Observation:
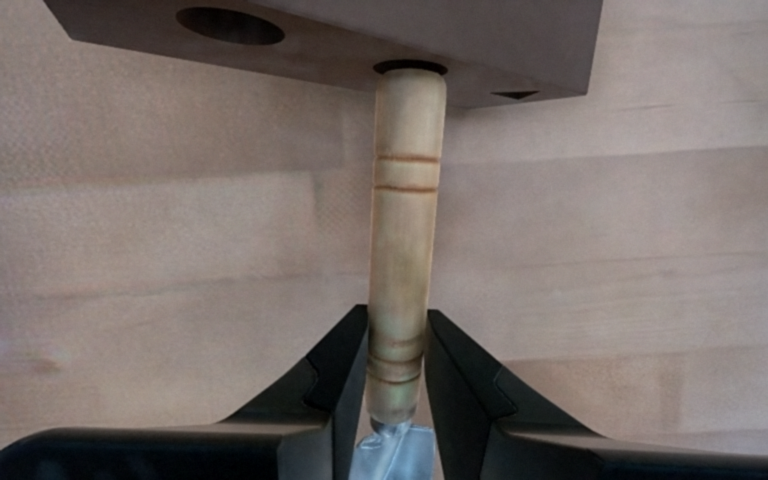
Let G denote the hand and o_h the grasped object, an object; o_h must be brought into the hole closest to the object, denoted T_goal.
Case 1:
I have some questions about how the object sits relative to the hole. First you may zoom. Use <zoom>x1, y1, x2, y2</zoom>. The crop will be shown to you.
<zoom>230, 0, 540, 310</zoom>
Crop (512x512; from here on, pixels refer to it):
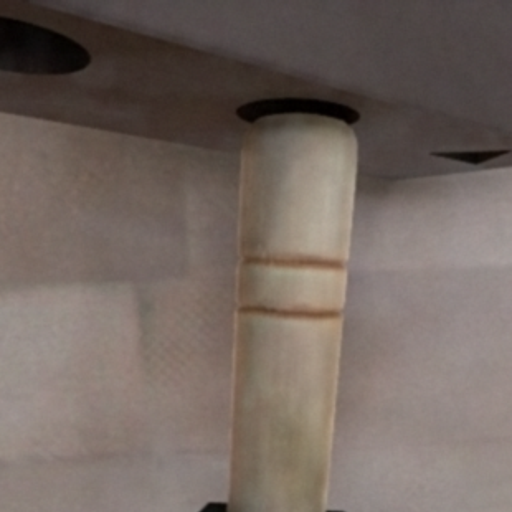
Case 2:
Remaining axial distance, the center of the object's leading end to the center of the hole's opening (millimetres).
0.5 mm
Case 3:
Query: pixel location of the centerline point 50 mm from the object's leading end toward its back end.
(282, 441)
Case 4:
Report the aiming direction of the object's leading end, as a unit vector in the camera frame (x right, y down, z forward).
[0.04, -0.97, -0.25]
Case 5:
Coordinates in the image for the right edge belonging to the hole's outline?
(360, 118)
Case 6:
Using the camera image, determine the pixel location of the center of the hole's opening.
(297, 115)
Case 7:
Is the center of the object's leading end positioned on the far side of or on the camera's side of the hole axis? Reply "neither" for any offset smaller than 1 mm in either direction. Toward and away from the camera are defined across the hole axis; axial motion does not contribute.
neither
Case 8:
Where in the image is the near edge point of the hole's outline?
(298, 98)
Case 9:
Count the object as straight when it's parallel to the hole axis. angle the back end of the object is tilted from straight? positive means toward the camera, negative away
-1.8°
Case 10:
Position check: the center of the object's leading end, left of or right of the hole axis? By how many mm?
right, 0.5 mm
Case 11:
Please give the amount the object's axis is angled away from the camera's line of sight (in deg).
78.9°
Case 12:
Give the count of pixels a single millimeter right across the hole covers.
6.8
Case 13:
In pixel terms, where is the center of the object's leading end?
(300, 119)
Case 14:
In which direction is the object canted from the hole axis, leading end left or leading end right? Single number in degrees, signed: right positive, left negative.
-0.6
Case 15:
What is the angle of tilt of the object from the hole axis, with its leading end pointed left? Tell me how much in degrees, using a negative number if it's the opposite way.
0.6
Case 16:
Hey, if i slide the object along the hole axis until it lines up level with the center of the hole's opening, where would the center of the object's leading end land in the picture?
(301, 116)
